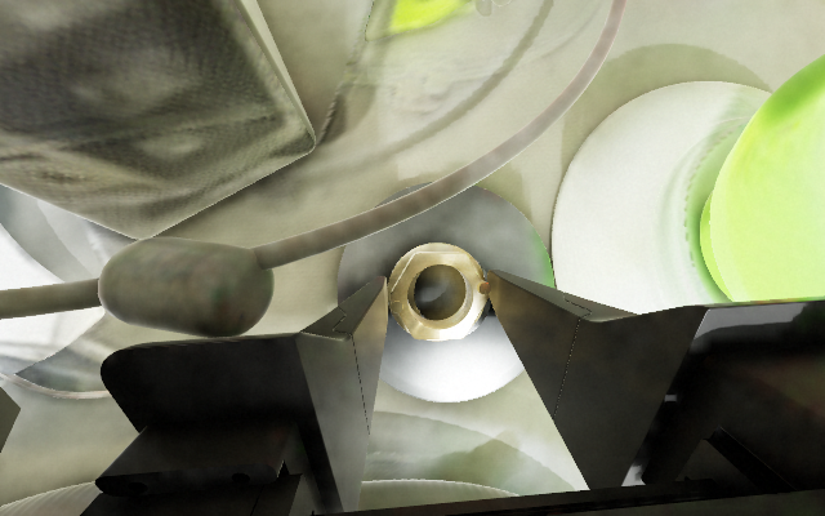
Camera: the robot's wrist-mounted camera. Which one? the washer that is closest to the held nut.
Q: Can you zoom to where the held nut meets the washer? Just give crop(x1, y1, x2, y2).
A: crop(290, 180, 510, 400)
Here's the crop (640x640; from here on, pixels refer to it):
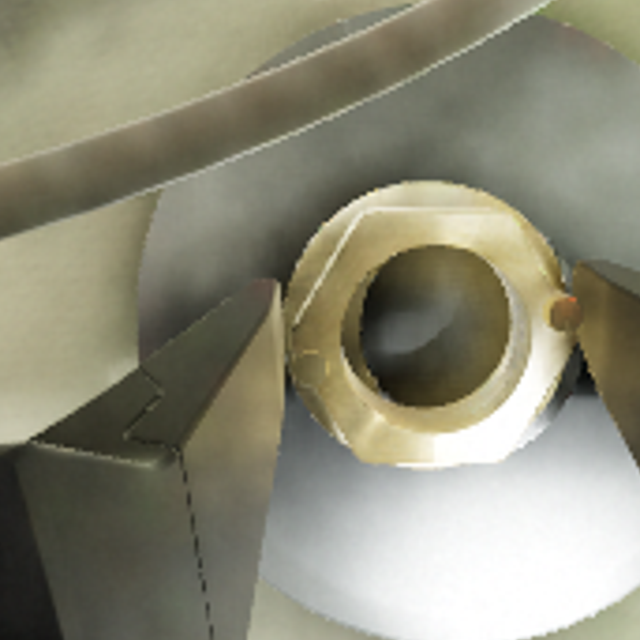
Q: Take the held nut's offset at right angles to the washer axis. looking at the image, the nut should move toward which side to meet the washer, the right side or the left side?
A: the right side
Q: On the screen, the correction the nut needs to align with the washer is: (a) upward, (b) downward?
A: (b) downward
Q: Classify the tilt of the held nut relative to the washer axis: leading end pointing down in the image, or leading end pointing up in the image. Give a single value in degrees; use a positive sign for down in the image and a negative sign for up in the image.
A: -10
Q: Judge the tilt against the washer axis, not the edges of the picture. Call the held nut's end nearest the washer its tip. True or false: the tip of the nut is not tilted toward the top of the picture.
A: False
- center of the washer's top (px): [456, 329]
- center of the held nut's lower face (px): [424, 323]
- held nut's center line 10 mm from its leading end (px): [434, 338]
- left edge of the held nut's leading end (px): [283, 323]
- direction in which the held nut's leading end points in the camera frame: [-0.05, -0.09, 0.99]
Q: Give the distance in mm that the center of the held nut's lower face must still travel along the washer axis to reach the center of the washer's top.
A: Unclear from nearly end-on: probably 0 to 11 mm. A look from the side would help.
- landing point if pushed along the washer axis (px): [420, 321]
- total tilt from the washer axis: 10 degrees
